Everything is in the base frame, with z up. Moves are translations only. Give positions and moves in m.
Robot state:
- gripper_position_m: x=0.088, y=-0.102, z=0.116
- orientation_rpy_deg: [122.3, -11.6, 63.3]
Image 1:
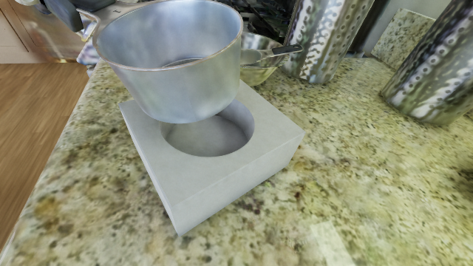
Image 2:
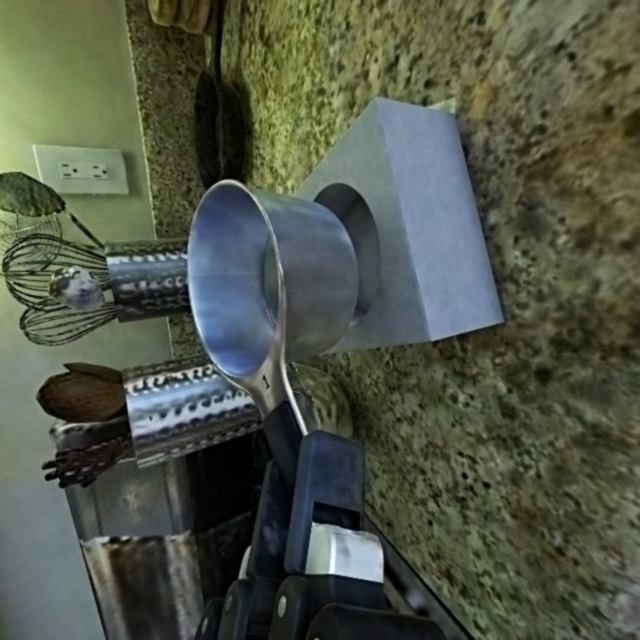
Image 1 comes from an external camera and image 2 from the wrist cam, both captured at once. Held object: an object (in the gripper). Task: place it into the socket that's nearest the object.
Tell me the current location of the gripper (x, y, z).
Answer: x=0.088, y=-0.102, z=0.116
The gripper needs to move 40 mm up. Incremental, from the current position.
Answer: x=0.000, y=0.000, z=0.040
